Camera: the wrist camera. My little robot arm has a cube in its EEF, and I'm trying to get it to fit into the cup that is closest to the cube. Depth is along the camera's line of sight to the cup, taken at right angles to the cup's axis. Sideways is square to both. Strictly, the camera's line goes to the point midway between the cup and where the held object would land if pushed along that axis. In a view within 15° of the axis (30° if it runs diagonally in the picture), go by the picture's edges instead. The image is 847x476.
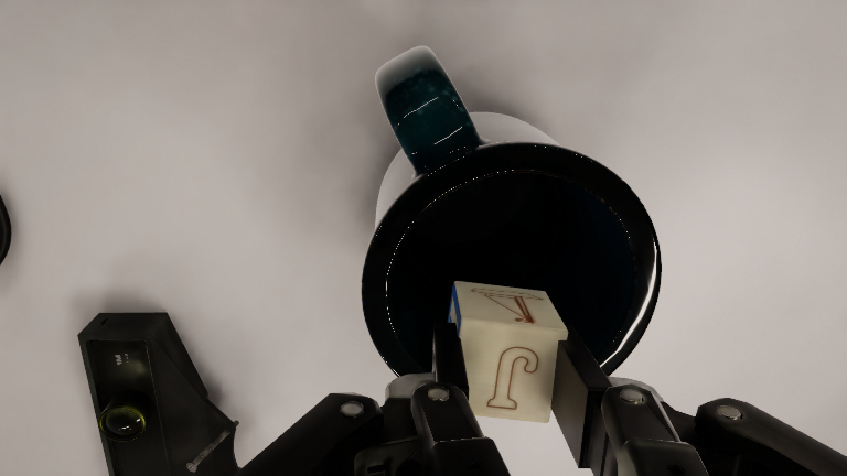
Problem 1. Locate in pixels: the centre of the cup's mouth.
[513, 293]

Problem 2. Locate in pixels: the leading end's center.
[492, 327]

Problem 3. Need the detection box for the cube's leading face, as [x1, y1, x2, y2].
[440, 279, 546, 372]

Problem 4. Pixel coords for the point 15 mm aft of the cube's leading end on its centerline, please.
[498, 348]

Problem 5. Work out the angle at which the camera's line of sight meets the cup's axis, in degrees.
29

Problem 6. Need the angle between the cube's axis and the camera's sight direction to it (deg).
26

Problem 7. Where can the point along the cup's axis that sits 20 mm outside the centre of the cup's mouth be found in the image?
[526, 323]

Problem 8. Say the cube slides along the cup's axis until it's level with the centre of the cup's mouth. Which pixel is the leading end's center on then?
[486, 308]

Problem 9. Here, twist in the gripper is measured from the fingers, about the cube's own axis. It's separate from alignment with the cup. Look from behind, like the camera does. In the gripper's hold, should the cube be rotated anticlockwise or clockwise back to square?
It should be rotated anticlockwise by 5 degrees.

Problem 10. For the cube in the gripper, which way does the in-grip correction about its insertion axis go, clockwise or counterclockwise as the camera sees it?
counterclockwise

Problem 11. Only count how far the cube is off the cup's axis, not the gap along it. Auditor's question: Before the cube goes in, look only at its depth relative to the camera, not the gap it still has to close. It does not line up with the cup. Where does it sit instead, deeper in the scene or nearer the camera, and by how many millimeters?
Deeper in the scene, 1.6 mm

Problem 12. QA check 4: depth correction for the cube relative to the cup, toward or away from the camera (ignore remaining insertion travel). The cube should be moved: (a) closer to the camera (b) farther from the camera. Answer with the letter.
a

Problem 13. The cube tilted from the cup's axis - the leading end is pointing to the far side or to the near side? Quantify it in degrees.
5° to the far side

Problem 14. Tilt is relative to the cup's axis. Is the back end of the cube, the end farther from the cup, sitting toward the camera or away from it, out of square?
Toward the camera

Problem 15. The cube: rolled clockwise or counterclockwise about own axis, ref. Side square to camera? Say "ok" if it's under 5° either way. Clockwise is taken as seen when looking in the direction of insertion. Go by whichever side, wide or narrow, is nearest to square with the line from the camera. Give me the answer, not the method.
Clockwise

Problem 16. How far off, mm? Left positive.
10.4 mm

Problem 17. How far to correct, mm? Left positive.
-10.4 mm
